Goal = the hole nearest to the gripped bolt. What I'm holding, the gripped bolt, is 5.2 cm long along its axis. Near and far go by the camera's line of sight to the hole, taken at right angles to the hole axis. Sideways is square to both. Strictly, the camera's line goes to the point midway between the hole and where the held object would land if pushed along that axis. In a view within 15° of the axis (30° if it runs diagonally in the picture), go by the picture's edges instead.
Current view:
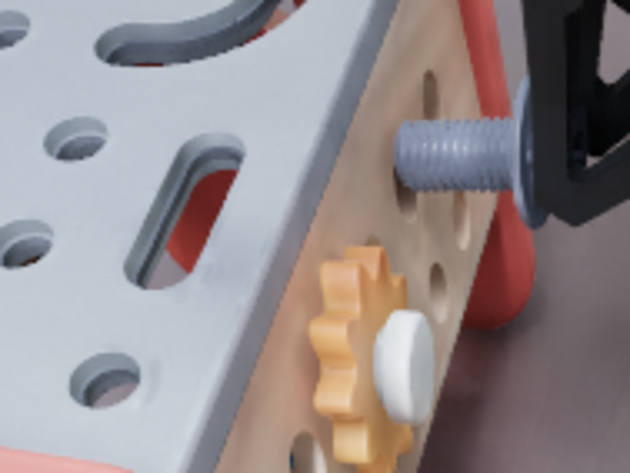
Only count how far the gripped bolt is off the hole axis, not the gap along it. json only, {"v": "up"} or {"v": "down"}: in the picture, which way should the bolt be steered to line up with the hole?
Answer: {"v": "down"}
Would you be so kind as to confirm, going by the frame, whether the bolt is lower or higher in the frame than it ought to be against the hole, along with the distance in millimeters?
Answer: Higher, 7.2 mm
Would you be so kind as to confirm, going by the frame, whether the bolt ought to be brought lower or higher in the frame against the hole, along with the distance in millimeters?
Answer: Lower, 7.2 mm
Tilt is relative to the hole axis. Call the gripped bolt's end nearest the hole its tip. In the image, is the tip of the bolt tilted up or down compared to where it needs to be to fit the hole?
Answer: up
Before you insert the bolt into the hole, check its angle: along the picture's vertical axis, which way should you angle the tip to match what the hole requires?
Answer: Down
